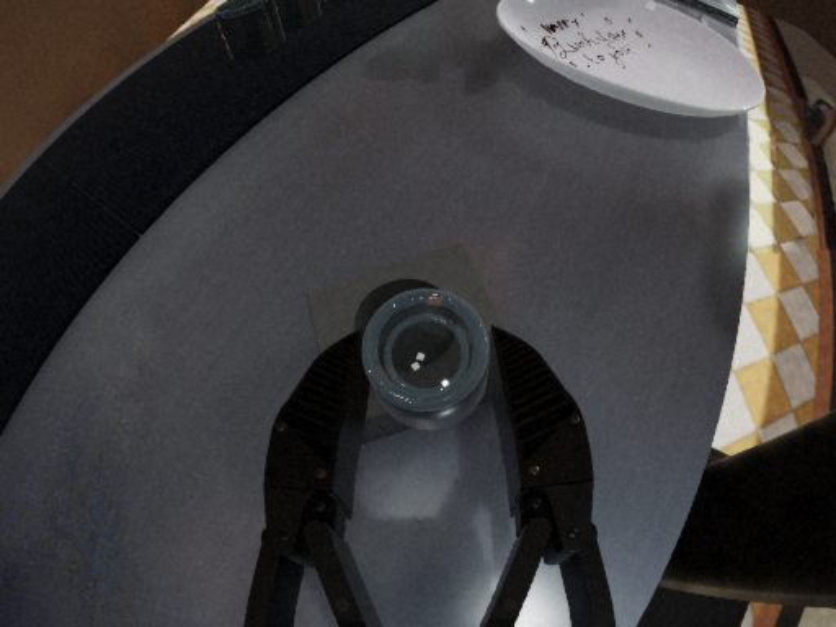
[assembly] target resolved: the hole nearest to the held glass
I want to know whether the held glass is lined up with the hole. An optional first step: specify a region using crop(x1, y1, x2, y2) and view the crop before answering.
crop(280, 190, 660, 570)
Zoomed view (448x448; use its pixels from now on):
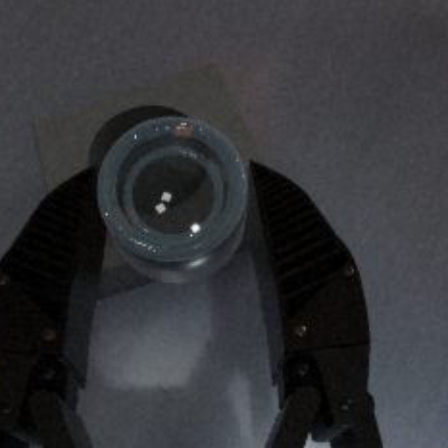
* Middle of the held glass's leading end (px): (177, 215)
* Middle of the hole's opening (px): (147, 156)
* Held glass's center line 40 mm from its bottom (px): (172, 187)
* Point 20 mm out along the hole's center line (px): (142, 132)
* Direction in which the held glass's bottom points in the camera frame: [0.06, 0.34, 0.94]
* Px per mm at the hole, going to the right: 2.4
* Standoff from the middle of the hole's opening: 11.7 mm
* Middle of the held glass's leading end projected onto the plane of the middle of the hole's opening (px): (179, 226)
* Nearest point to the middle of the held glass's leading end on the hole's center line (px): (144, 142)
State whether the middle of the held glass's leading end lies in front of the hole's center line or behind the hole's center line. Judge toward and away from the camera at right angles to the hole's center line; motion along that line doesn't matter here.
In front
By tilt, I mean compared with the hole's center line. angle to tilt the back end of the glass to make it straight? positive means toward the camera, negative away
-8.9°
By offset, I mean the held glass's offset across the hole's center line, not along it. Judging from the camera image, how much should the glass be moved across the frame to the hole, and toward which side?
6.9 mm toward the left
